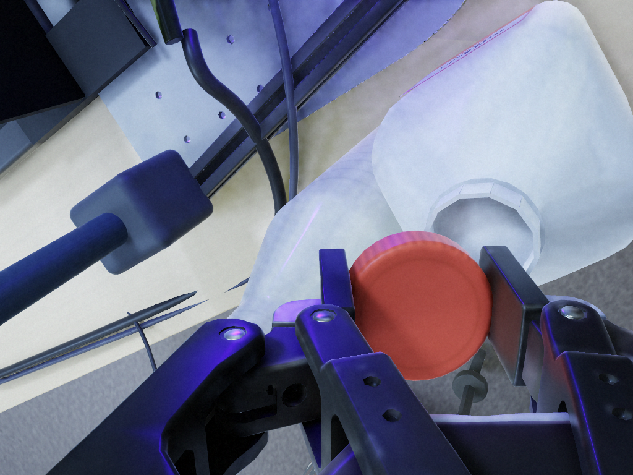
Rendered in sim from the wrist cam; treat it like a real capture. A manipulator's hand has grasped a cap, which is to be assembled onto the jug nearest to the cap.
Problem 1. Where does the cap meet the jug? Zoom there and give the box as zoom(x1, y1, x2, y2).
zoom(320, 140, 630, 450)
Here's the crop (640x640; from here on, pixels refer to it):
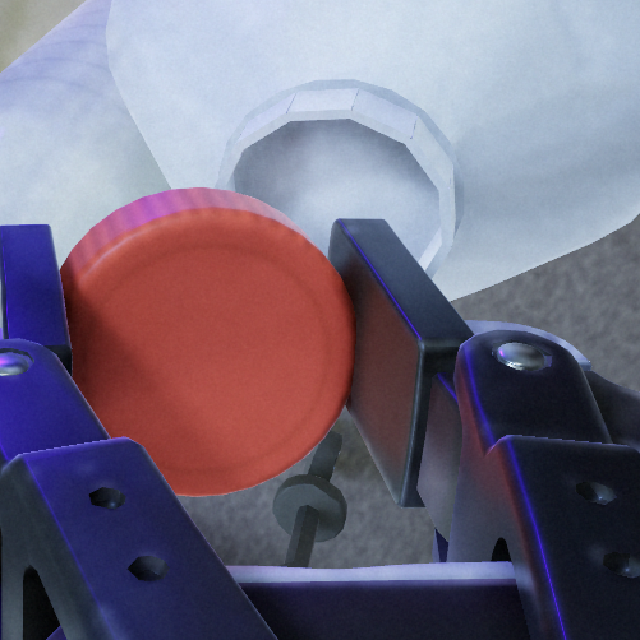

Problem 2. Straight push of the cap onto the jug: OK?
Not yet. Tilt the cap's back end 19 deg left and 15 deg away from the camera, pivoting on its leading end. Move the cap 12.2 mm right and 12.2 mm toward the camera. Then push it straight on.

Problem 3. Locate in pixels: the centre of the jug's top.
[327, 218]

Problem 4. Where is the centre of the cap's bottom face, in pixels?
[188, 324]

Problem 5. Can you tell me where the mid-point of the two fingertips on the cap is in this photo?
[185, 282]

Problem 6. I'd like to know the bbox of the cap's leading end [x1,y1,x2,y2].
[44, 185, 333, 454]

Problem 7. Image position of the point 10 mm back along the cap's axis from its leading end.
[201, 352]

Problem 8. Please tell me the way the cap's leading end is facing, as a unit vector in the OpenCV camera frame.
[-0.01, -0.27, 0.96]

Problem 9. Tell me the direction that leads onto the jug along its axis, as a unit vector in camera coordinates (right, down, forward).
[0.36, -0.40, 0.84]

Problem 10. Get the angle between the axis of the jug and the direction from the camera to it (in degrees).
26 deg

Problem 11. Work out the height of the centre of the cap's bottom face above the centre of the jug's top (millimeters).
21.4 mm

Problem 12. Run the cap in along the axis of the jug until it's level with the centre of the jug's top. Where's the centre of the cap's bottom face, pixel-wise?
[221, 256]

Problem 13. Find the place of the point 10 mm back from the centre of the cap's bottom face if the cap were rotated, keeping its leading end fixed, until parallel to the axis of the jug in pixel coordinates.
[171, 361]
